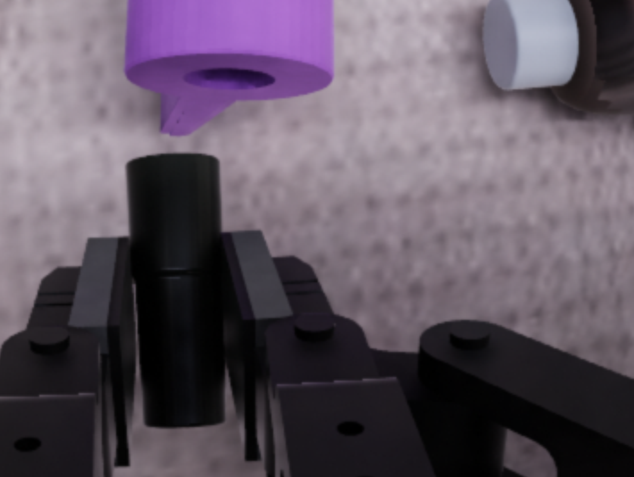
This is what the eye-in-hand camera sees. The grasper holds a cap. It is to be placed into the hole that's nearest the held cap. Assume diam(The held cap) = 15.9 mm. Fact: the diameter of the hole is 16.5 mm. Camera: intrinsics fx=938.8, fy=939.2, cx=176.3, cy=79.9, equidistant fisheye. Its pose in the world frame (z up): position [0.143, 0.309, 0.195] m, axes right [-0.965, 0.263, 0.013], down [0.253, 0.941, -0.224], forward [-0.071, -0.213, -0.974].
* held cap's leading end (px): (172, 162)
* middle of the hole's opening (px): (229, 79)
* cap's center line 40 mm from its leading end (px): (184, 401)
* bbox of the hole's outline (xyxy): [183, 68, 275, 89]
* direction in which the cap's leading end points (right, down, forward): [-0.05, -0.96, 0.28]
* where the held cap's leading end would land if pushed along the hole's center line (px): (175, 68)
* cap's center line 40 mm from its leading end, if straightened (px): (163, 400)
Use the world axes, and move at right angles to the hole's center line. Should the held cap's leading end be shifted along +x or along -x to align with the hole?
-x
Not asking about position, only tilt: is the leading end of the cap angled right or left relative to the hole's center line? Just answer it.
left
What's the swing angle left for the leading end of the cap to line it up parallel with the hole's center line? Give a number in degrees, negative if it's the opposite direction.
-5
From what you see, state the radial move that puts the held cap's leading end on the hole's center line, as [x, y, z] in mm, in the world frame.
[-9.2, 2.8, -6.9]
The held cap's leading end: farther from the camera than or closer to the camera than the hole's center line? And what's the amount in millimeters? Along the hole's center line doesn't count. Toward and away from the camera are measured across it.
closer, 7 mm
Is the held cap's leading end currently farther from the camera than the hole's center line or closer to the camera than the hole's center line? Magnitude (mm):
closer, 7 mm
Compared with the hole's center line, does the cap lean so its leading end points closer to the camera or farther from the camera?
farther
